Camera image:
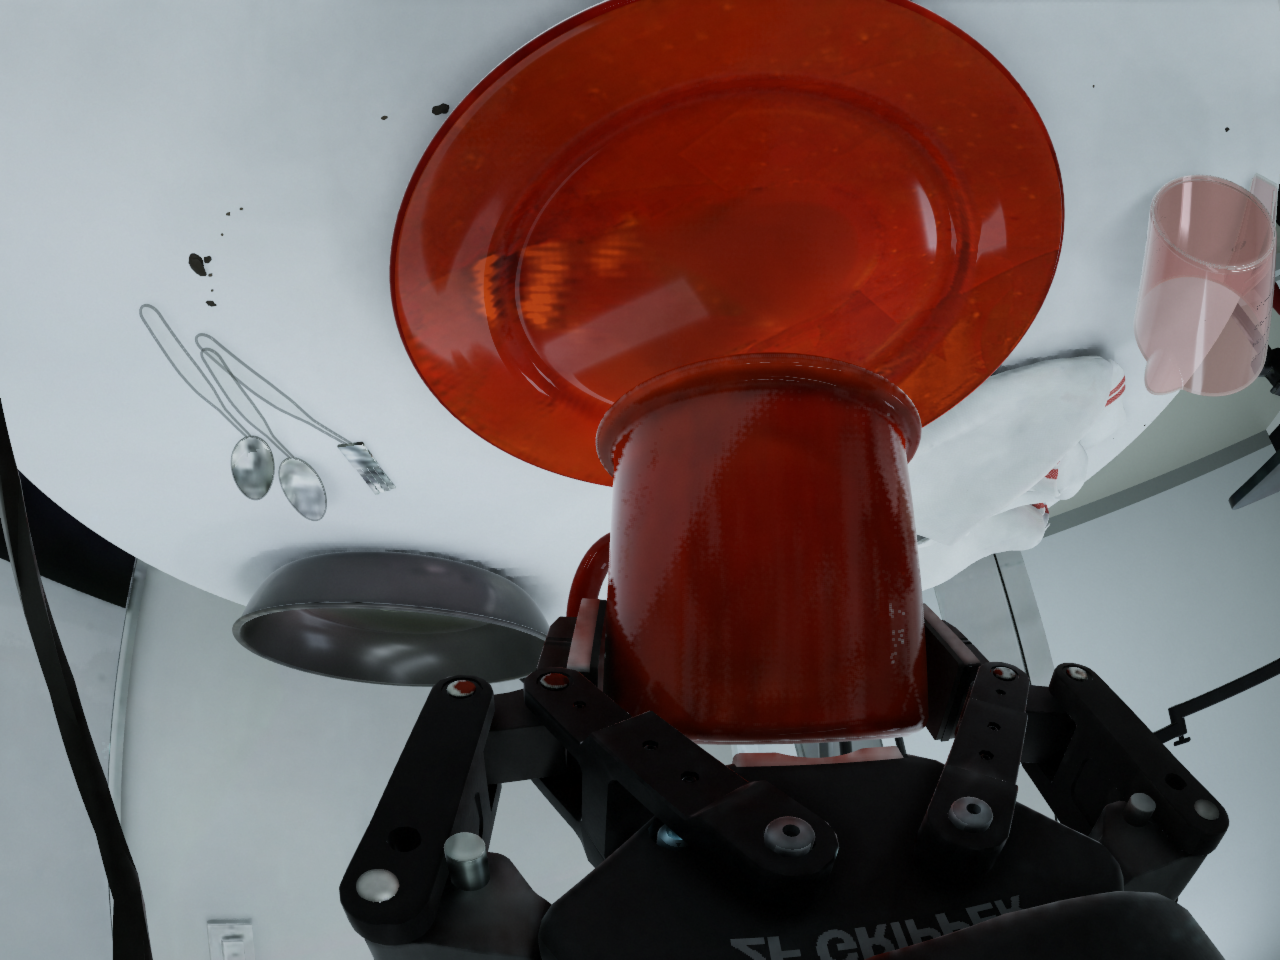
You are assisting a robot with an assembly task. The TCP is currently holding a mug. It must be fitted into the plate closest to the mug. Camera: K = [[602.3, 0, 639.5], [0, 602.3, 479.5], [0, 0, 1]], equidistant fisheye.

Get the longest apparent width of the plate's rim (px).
622 px

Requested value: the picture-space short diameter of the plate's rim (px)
456 px

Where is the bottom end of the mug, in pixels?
(759, 446)

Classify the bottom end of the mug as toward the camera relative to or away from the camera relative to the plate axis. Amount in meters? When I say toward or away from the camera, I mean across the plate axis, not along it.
Toward, 0.018 m

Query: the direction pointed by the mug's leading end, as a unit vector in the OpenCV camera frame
[0.04, -0.91, 0.41]

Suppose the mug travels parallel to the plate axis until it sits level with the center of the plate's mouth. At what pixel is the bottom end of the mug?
(718, 284)

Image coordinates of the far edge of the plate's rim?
(764, 464)

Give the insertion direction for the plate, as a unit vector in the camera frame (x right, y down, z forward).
[-0.10, -0.87, 0.48]

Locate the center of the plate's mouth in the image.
(728, 316)

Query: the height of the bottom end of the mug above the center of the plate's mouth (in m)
0.067 m

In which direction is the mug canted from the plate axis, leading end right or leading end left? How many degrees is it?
Right, 9 degrees

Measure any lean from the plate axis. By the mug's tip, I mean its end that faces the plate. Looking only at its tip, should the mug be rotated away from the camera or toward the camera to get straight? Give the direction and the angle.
Away from the camera, 2°

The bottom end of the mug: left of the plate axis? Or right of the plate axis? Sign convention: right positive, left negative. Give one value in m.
-0.001
